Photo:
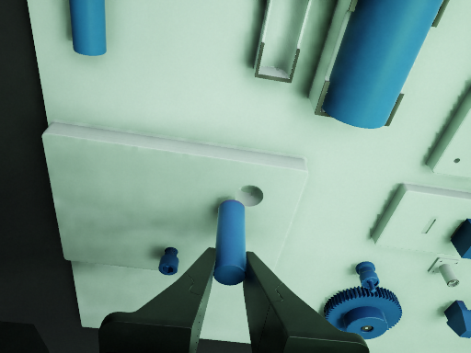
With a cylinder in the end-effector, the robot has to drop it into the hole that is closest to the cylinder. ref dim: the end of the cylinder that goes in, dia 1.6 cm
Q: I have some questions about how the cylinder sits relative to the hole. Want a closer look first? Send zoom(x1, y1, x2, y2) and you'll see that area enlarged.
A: zoom(140, 150, 300, 310)
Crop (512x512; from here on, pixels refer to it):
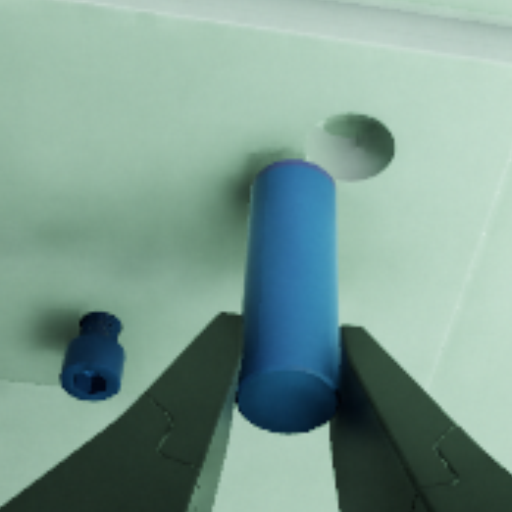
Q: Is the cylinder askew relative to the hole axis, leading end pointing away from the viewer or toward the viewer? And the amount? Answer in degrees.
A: 1° away
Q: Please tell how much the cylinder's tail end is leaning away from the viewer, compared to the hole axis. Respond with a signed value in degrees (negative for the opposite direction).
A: -1
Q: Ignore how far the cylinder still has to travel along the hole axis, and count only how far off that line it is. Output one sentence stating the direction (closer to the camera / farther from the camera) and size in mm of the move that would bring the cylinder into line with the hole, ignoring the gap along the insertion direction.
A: Move it 4 mm closer to the camera.
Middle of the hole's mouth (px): [350, 148]
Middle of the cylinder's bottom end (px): [293, 190]
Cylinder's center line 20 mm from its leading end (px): [291, 266]
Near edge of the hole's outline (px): [350, 113]
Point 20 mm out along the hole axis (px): [352, 221]
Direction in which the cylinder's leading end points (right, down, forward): [0.01, -0.58, 0.82]
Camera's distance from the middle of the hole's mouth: 21.7 cm
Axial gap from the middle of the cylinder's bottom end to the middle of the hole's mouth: 7 mm
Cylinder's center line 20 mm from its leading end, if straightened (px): [291, 268]
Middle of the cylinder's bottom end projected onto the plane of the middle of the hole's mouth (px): [294, 165]
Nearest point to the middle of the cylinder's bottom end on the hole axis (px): [350, 174]
